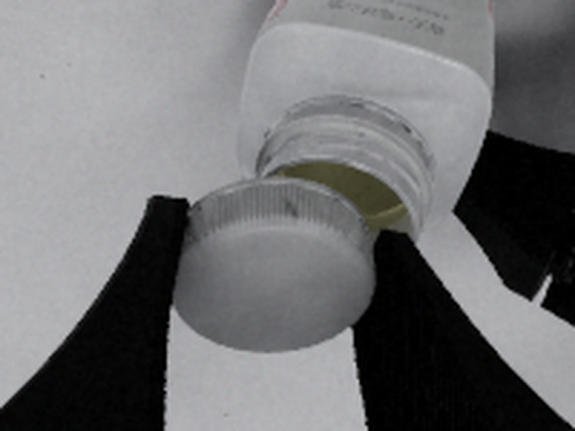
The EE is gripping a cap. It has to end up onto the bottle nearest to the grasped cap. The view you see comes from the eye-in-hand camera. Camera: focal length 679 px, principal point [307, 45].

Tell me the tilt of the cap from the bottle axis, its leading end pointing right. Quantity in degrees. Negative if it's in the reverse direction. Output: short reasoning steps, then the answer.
Leading end at [272, 247]
10 mm back along its center line: [273, 289]
If it were straight, that would be at [258, 288]
The difference has a component of 14.0 px right
At about 5.29 px/mm, that's 14.0 / 5.29 = 2.6 mm
Its tail end leans asin(2.6 / 10) = 15° that way, so its leading end points left
Answer: -15
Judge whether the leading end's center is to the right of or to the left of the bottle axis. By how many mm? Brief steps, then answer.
Leading end at [272, 247], bottle at [333, 221]
Gap along the axis ≈ 8.6 mm
Pushed straight on, it lands at [282, 215]
Its miss has a component of 50.4 px left
Scale that way ≈ 4.78 px/mm
Offset = 50.4 / 4.78 = 10.5 mm
Answer: Left, 10.5 mm
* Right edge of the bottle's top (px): [416, 247]
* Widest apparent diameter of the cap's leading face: 198 px
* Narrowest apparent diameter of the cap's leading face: 133 px
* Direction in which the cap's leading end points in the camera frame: [-0.06, -0.55, 0.83]
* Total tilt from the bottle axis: 16°
